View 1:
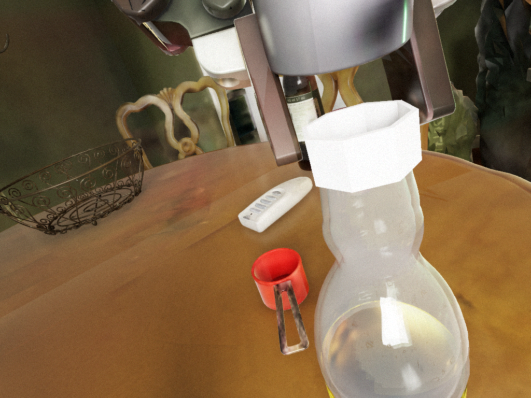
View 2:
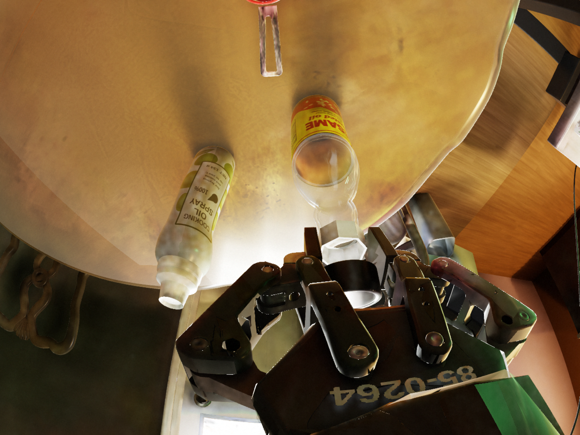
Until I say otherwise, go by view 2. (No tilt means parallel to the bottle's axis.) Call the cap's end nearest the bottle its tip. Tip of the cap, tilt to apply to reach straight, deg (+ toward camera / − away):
-9°
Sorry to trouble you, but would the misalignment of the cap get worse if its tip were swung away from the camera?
No
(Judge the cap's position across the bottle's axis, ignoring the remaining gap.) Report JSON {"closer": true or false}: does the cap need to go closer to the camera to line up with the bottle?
{"closer": false}
